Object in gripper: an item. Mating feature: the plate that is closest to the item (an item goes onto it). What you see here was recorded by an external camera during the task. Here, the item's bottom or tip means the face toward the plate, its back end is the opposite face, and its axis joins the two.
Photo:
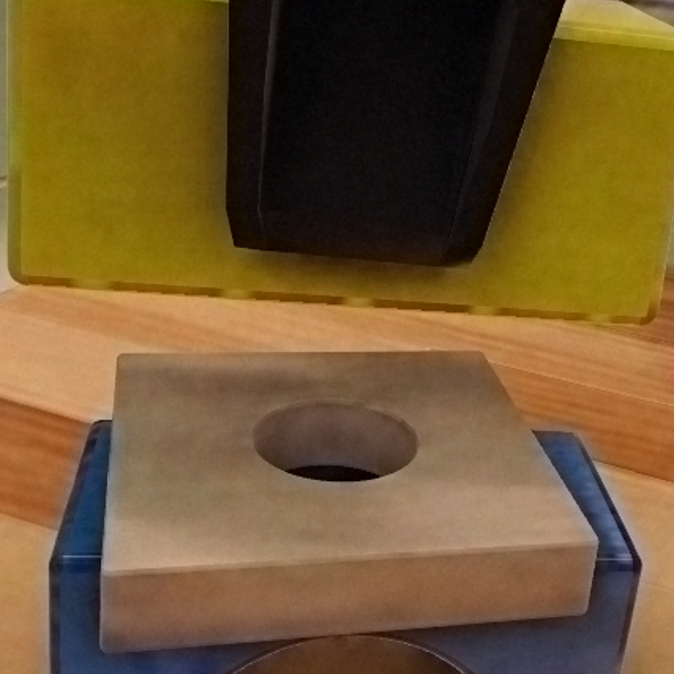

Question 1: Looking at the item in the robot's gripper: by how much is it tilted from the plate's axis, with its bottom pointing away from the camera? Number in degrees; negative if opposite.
-1

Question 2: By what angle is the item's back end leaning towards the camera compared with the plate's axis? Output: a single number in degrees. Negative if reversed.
-1

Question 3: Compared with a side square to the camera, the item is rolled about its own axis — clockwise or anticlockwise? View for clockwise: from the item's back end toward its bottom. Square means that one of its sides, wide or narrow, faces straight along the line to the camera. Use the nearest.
Anticlockwise

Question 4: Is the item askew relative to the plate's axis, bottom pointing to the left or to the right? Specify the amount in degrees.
1° left

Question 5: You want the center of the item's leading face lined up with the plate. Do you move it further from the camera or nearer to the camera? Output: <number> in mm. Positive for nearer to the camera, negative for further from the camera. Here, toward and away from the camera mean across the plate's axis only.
4.2

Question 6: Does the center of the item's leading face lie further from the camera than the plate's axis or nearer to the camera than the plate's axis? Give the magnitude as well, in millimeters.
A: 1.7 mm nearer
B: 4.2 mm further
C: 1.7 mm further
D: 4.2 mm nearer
B

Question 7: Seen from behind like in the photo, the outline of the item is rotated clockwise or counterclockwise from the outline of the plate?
clockwise

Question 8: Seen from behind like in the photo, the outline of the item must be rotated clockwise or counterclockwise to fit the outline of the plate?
counterclockwise

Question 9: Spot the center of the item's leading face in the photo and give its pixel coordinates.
(344, 262)

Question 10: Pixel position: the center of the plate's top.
(332, 435)

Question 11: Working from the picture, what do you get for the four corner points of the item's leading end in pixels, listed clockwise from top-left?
(69, 200), (595, 242), (659, 333), (3, 289)

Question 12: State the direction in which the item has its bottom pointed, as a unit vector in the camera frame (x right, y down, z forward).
[-0.12, 0.95, 0.30]

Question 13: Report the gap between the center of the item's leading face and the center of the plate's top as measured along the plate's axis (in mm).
18.1

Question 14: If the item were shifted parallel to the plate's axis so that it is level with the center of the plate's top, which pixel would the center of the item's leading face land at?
(331, 417)
